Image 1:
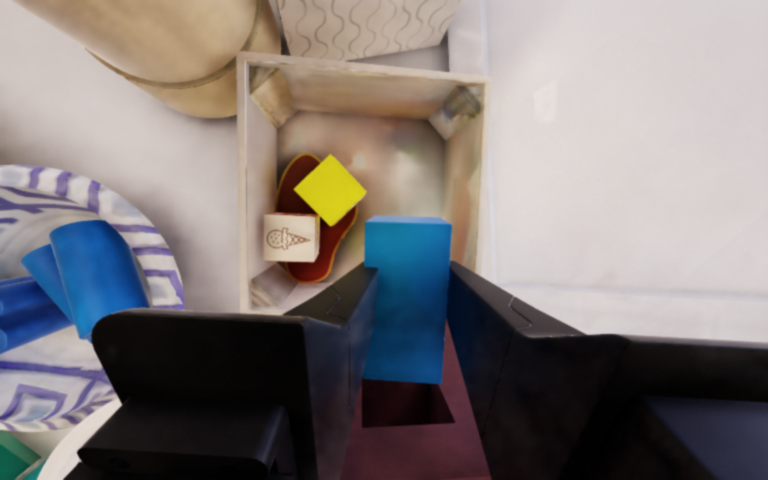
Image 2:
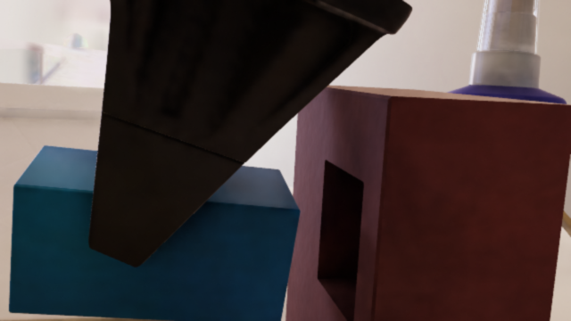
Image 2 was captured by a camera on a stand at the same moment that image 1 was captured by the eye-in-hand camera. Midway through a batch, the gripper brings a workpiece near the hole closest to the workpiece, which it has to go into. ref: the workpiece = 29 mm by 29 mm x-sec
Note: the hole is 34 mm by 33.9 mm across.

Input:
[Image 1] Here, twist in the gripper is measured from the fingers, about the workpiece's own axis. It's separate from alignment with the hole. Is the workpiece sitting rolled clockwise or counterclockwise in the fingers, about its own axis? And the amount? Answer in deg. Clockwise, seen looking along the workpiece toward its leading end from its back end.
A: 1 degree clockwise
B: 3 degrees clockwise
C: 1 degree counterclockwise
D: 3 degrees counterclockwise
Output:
B

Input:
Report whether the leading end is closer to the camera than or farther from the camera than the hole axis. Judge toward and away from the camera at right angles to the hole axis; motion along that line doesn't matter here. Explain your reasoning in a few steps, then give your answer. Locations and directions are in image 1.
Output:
Image 1: leading end at [402, 358], hole at [402, 393]
Image 2: leading end at [280, 242], hole at [337, 236]
Let g be the gap along the axis, d the offset away from image 1's camera, and s the offset to the right in image 1
s ≈ -0.4 mm
In image 1 it looks 12.8 mm out along the axis: 0.82 g + 0.57 d = 12.8
In image 2 it looks 1.6 mm across the axis (down is positive): 0.91 d - 0.42 s = 1.6
Solving: g = 14.5 mm, d = 1.6 mm
=> farther

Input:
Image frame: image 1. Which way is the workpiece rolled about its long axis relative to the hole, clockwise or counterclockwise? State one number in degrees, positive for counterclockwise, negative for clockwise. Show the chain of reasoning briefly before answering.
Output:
Across its leading end, its midline runs from [367, 356] to [436, 360]
Matched to the hole, that would run from [367, 359] to [435, 357]
So it's rolled about 9° clockwise
=> -9

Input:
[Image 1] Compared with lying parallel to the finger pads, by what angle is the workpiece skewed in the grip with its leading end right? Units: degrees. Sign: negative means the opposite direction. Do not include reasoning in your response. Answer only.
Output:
1

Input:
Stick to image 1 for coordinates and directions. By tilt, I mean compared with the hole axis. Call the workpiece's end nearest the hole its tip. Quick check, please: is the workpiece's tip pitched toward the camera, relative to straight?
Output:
No
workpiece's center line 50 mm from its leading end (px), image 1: [406, 241]
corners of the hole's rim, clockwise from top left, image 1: [361, 371], [431, 369], [455, 423], [361, 427]
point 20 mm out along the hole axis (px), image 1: [403, 348]
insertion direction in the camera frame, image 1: [-0.01, 1.00, 0.09]
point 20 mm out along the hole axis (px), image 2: [258, 236]
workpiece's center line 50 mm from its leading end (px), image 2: [67, 226]
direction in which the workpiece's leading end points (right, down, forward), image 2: [0.97, 0.10, 0.20]
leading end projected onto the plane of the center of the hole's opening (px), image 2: [337, 242]
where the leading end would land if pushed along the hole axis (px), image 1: [401, 391]

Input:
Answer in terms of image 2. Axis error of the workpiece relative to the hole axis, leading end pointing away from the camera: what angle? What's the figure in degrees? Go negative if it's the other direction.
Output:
1
